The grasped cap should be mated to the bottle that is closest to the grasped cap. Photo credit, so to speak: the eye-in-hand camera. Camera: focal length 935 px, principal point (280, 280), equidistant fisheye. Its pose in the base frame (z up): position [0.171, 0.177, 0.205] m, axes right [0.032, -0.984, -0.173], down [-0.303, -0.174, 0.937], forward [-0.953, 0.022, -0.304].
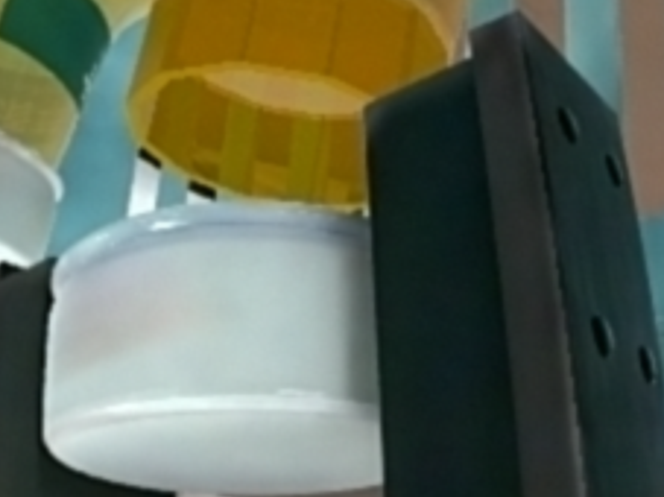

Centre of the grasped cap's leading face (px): (251, 292)
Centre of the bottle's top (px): (278, 146)
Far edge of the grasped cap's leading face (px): (242, 355)
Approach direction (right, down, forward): [0.17, -0.94, 0.30]
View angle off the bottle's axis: 64 deg
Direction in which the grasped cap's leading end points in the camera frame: [-0.01, -0.92, 0.40]
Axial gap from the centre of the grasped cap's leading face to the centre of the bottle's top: 16.3 mm
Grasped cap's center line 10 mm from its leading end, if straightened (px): (232, 390)

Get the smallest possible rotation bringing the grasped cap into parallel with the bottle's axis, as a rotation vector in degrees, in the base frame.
[-10, -6, 0]

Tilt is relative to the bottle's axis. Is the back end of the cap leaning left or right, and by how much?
Right, 10°

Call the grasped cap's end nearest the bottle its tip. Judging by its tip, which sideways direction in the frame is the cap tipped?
Left

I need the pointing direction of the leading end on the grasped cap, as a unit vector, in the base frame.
[-0.10, 0.18, -0.98]

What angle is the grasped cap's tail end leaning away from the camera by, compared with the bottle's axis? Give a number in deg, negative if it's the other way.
-6

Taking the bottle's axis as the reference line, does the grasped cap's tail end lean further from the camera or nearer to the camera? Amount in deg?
Nearer, 6 deg

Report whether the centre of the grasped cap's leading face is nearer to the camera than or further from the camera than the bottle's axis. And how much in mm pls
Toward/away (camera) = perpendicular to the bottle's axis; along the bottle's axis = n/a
Nearer, 0.4 mm
